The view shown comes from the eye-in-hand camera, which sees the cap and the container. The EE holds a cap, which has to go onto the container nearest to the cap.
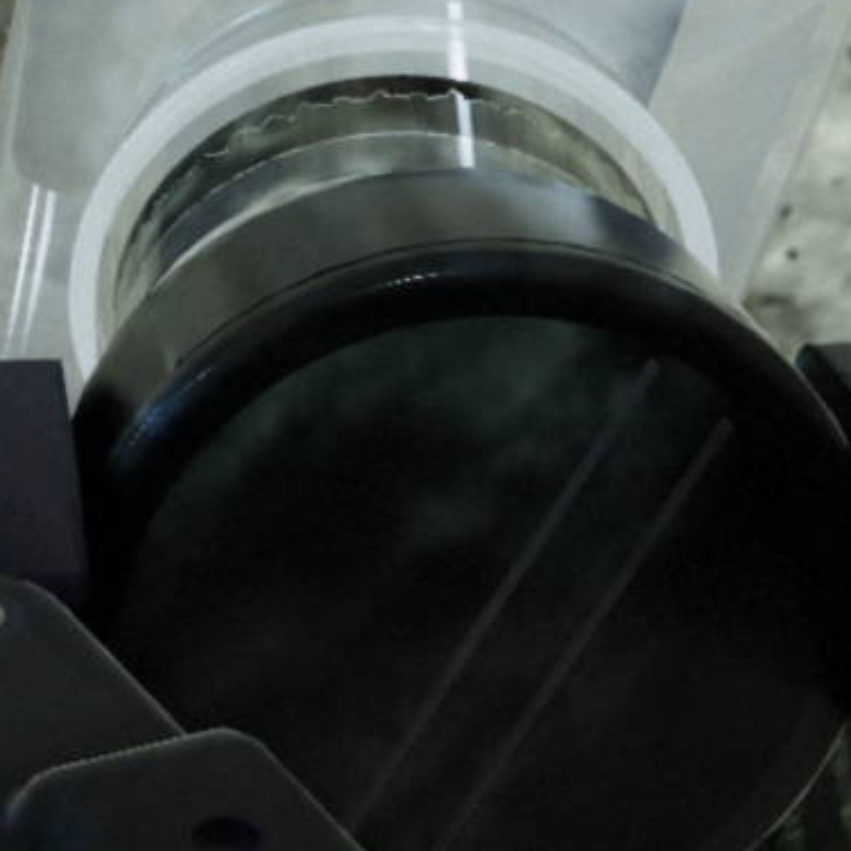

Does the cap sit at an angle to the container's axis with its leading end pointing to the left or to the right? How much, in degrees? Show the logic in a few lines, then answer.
Leading end at (417,514)
10 mm back along its center line: (443,576)
If it were straight, that would be at (424,600)
The difference has a component of 20.2 px to the right
At about 14.41 px/mm, that's 20.2 / 14.41 = 1.4 mm
Its tail end leans asin(1.4 / 10) = 8° that way, so its leading end points to the left
Answer: left, 8°

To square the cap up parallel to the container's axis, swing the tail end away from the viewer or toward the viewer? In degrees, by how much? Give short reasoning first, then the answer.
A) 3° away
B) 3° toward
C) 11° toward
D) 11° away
Leading end at (417,514)
10 mm back along its center line: (443,576)
If it were straight, that would be at (424,600)
The difference has a component of 20.8 px toward the viewer
At about 10.85 px/mm, that's 20.8 / 10.85 = 1.9 mm
Its tail end leans asin(1.9 / 10) = 11° that way, so its leading end points away from the viewer
Answer: D
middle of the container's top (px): (393,415)
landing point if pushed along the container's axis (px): (407,387)
